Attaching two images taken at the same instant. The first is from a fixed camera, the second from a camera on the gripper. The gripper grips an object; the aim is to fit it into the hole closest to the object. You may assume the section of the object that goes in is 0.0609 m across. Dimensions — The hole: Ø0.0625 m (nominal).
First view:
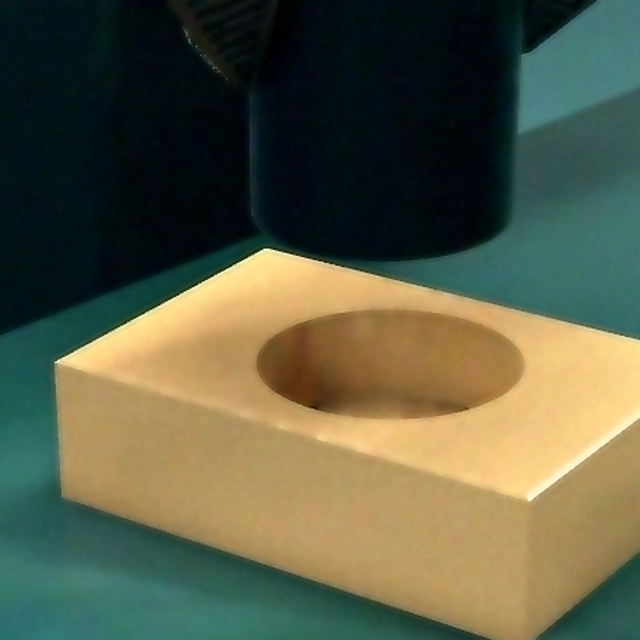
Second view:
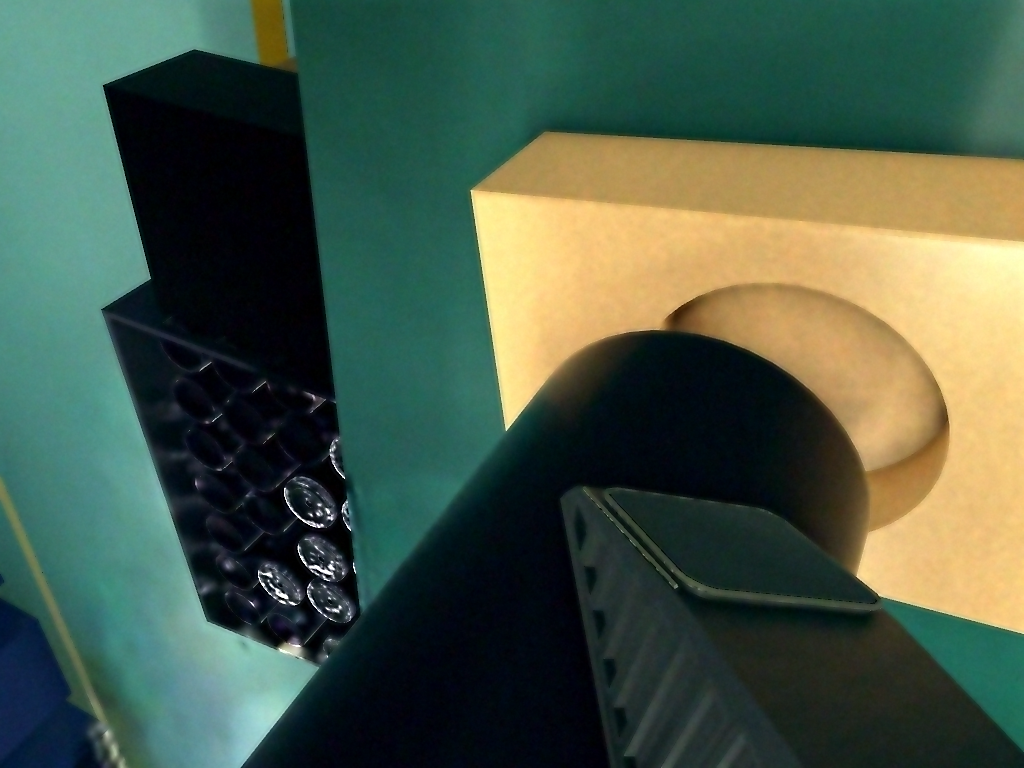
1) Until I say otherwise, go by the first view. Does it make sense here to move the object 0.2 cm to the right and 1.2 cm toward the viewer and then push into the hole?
Yes. It's already straight, so go ahead.
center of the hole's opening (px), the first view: (389, 361)
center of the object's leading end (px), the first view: (382, 211)
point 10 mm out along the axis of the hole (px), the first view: (390, 322)
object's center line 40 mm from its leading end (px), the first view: (384, 44)
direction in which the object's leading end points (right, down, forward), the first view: [0.03, 0.87, 0.48]
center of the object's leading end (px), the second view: (689, 476)
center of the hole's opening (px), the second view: (780, 420)
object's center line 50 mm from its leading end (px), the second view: (575, 699)
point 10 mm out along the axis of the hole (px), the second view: (767, 449)
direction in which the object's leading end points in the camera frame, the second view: [0.45, -0.54, 0.71]
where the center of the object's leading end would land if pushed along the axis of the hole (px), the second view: (741, 378)
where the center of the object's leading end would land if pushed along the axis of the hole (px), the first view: (380, 341)

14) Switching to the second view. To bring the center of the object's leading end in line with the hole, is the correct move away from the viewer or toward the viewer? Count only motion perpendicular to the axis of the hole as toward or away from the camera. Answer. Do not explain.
away

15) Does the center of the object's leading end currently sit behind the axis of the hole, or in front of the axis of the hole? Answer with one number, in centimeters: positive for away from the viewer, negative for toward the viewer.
-0.6
